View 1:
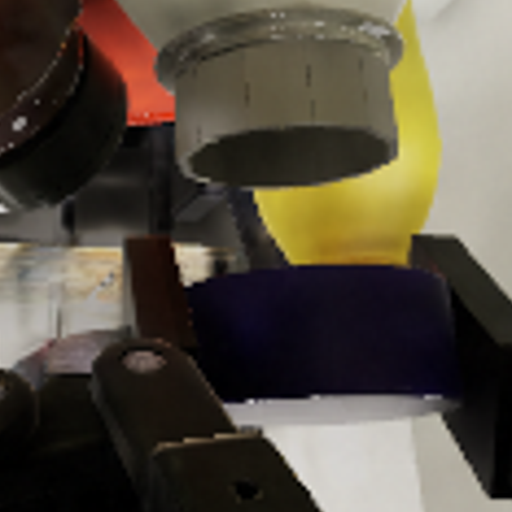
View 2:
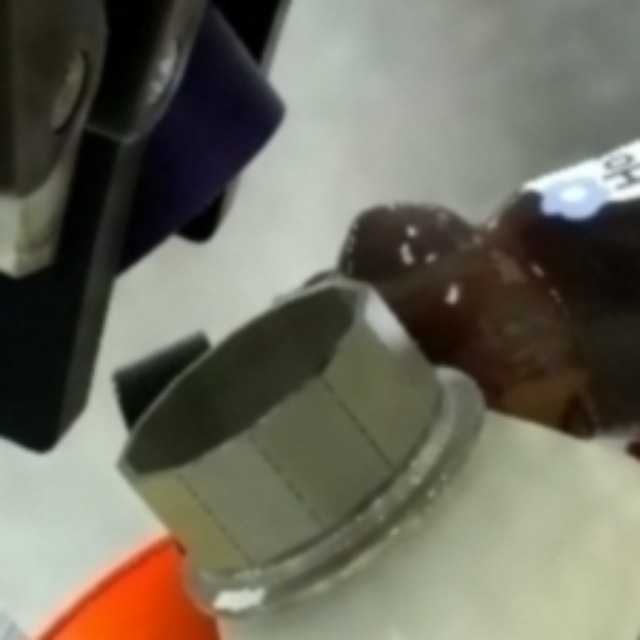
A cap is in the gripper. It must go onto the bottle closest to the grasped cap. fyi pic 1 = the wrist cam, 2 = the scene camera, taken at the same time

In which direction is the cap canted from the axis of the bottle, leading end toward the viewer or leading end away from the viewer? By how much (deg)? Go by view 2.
away, 1°
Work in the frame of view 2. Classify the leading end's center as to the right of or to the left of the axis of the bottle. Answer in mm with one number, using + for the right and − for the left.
1.7
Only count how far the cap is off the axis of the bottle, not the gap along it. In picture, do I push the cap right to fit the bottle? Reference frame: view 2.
No
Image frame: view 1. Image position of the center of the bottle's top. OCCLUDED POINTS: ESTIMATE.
x=287, y=159
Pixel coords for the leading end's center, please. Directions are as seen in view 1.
x=303, y=292
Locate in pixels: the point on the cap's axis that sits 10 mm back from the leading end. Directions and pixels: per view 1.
x=310, y=362
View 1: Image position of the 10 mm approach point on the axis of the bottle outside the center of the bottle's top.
x=293, y=221
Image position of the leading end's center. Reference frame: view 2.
x=133, y=225
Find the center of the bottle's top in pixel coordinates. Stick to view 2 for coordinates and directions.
x=237, y=377
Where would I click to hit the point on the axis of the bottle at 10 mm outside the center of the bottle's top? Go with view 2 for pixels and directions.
x=183, y=310
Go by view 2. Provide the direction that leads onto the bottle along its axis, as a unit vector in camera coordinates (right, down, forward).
[0.64, 0.74, 0.19]
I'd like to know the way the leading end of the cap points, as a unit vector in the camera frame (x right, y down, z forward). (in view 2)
[0.62, 0.76, 0.21]
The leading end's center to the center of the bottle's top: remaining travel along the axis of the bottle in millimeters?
21.2 mm
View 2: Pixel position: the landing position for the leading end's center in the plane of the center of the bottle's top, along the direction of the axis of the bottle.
x=250, y=370
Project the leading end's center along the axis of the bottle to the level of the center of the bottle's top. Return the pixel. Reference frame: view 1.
x=289, y=155
